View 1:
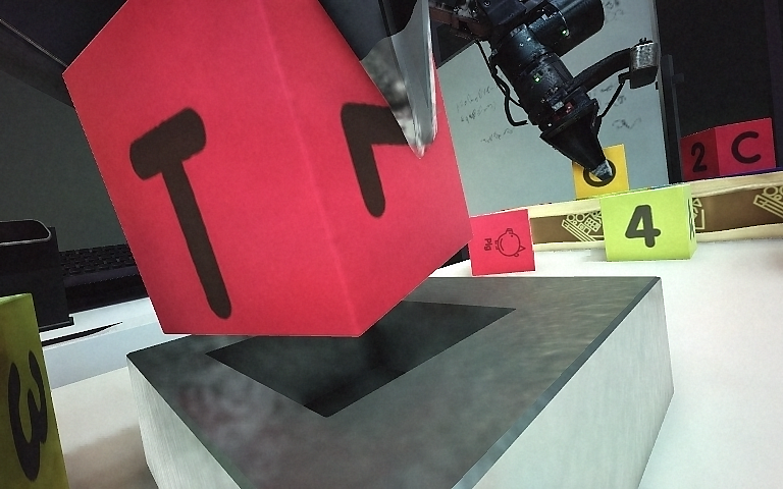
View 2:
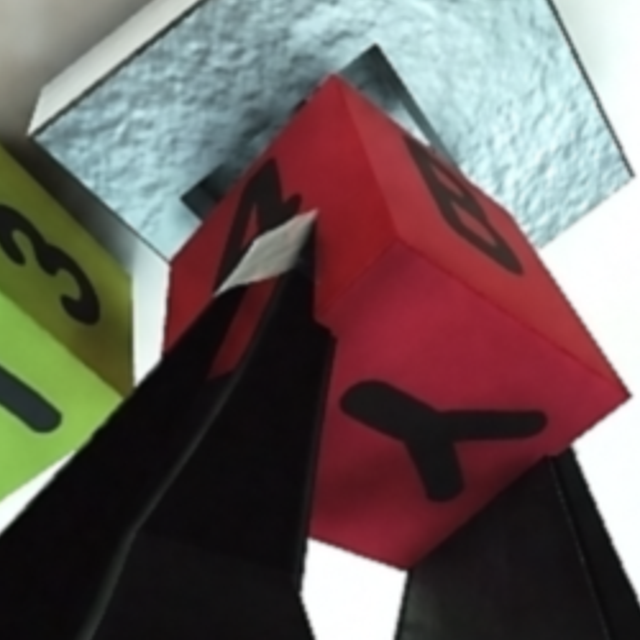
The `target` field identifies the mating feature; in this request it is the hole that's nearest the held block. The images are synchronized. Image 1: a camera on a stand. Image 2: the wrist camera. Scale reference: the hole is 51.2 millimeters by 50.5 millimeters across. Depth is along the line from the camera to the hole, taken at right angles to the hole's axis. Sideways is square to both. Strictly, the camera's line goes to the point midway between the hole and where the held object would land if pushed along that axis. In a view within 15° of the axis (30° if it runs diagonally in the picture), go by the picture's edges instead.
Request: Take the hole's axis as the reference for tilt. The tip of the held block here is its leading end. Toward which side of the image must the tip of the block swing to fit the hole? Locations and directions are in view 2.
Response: Left
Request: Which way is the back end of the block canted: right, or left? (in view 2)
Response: It's canted left.
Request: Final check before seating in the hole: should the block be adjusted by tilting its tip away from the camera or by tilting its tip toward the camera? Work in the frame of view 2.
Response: It should be adjusted by tilting its tip 2° away from the camera.
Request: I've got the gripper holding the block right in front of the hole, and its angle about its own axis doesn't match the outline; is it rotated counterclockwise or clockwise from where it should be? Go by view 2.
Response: It's rotated 15° counterclockwise from where it should be.
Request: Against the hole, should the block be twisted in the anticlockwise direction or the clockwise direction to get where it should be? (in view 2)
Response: clockwise
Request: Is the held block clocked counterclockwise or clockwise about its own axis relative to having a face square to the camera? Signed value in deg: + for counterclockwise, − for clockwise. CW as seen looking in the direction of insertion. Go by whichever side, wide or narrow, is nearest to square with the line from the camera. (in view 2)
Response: +35
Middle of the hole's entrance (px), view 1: (358,331)
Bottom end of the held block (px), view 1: (333,282)
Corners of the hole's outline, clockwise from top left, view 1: (203,353), (369,298), (517,308), (326,418)
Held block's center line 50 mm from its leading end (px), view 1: (263,46)
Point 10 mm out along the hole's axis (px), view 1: (351,287)
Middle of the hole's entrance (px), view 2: (345,205)
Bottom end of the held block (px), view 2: (344,234)
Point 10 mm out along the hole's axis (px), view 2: (359,226)
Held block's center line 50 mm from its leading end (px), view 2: (401,433)
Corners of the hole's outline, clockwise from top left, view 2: (177,197), (376,42), (488,211), (320,339)
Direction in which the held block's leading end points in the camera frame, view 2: [-0.18, -0.53, 0.83]
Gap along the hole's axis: 0.0119 m
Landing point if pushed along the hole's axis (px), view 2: (329,208)
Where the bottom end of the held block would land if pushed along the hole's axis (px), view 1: (341,335)
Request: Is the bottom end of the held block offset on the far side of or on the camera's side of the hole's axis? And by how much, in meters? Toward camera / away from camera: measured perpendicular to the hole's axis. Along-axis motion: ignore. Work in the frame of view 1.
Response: Camera's side, 0.0004 m
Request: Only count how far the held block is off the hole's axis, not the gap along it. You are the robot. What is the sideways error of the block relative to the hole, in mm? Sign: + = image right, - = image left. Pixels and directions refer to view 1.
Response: -3.7 mm
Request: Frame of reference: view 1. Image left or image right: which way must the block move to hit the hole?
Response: Image right
